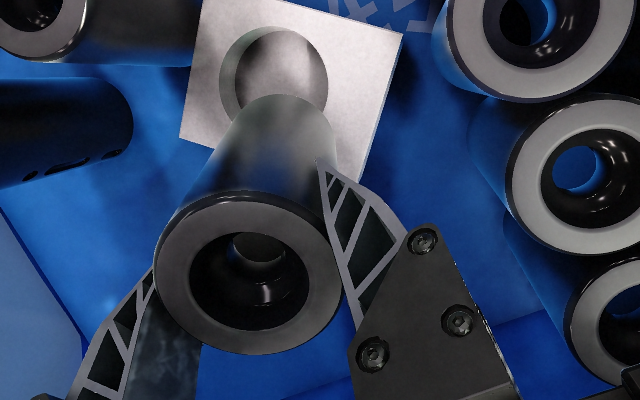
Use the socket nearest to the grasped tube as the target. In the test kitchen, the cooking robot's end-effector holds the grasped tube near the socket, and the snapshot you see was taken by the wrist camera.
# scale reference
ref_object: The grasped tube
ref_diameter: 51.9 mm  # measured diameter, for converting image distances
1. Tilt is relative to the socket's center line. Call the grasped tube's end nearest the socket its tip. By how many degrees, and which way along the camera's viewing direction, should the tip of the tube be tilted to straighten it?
7° toward the camera
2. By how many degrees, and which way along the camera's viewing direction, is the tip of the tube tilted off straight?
7° away from the camera
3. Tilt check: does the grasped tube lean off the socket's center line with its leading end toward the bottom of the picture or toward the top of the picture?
up
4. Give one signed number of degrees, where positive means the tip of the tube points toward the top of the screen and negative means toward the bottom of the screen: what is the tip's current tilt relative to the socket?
13
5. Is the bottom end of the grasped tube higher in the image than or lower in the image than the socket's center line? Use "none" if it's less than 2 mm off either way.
lower
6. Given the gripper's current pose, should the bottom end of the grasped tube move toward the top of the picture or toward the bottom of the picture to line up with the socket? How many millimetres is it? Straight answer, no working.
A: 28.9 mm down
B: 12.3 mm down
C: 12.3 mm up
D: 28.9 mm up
D
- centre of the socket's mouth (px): [272, 86]
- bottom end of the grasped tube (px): [281, 147]
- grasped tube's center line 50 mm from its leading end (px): [271, 189]
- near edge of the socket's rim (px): [325, 68]
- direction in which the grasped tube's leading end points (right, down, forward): [0.00, -0.43, 0.90]
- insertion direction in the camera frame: [0.19, -0.26, 0.95]
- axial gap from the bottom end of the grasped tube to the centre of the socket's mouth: 8.9 mm
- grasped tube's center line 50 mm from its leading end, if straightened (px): [247, 166]
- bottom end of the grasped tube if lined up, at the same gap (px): [267, 87]
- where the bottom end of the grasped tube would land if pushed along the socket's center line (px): [286, 144]
